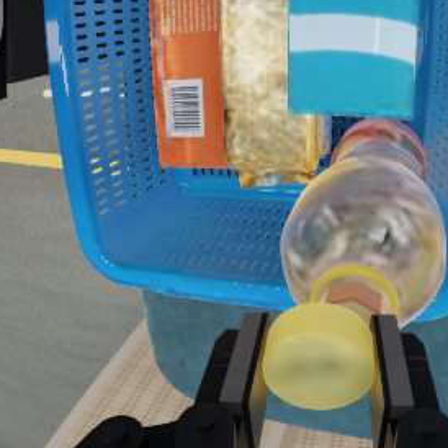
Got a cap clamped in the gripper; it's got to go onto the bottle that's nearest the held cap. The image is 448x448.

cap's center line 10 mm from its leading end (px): (318, 367)
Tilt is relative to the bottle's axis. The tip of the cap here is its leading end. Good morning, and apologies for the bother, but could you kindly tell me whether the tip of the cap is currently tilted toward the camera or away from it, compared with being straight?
Toward
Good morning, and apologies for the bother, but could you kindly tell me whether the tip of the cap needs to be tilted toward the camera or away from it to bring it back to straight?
Away
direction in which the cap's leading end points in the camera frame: [0.07, -0.59, 0.80]
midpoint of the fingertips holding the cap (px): (319, 352)
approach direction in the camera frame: [0.20, -0.50, 0.84]
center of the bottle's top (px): (349, 329)
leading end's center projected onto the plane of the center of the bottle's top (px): (328, 310)
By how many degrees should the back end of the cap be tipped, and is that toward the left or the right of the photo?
8.2°, toward the left.
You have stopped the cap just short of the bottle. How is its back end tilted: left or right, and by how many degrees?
Right, 8.2°
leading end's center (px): (320, 340)
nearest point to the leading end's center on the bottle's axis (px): (342, 360)
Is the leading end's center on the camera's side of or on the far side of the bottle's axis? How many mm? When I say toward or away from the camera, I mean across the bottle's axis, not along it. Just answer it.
camera's side, 5.1 mm
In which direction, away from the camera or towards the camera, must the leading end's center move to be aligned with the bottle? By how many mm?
away, 5.1 mm
